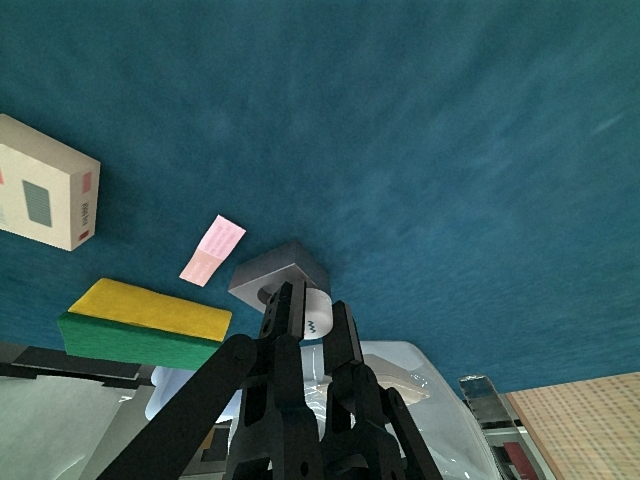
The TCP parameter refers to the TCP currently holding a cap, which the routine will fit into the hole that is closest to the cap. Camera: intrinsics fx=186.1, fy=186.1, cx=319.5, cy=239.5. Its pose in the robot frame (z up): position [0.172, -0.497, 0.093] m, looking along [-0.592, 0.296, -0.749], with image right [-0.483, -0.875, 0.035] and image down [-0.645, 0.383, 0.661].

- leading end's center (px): (308, 303)
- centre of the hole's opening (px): (281, 296)
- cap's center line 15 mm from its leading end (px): (307, 324)
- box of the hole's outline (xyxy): [257, 282, 305, 308]
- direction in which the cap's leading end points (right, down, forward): [-0.01, -0.56, 0.83]
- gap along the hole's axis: 5.6 mm
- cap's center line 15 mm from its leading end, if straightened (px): (308, 326)
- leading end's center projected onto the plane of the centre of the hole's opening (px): (308, 296)
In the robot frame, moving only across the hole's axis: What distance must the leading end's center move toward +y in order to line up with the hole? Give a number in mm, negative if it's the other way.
16.2
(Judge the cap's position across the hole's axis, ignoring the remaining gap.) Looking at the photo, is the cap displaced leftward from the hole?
No
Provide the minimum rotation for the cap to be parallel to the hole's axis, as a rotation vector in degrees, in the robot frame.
[-2, -7, 0]
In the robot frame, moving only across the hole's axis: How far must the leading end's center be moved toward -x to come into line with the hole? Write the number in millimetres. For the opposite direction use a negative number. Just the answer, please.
-9.3
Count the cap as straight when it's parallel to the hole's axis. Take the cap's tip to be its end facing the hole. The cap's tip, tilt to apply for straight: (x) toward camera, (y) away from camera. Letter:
x
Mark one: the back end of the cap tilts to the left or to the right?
left
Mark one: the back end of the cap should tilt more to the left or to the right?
right
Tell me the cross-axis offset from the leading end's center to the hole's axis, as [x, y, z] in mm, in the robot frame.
[9.3, 16.2, 0.0]
